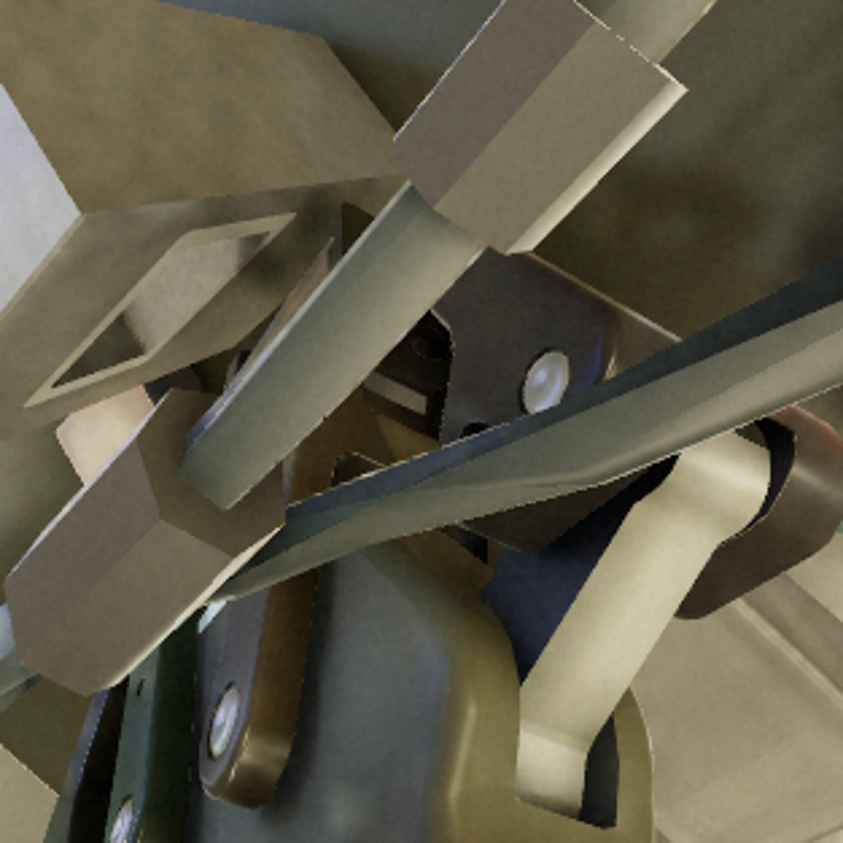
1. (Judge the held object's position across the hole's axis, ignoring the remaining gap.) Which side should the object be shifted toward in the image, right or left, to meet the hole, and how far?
Left, 27.9 mm
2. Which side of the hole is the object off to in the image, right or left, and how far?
Right, 27.9 mm
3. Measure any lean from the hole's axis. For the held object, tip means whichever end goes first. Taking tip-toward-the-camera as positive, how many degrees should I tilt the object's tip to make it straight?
3 degrees
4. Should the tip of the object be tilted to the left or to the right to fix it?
The tip should be tilted to the right.
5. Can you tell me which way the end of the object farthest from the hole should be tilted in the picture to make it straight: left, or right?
Left
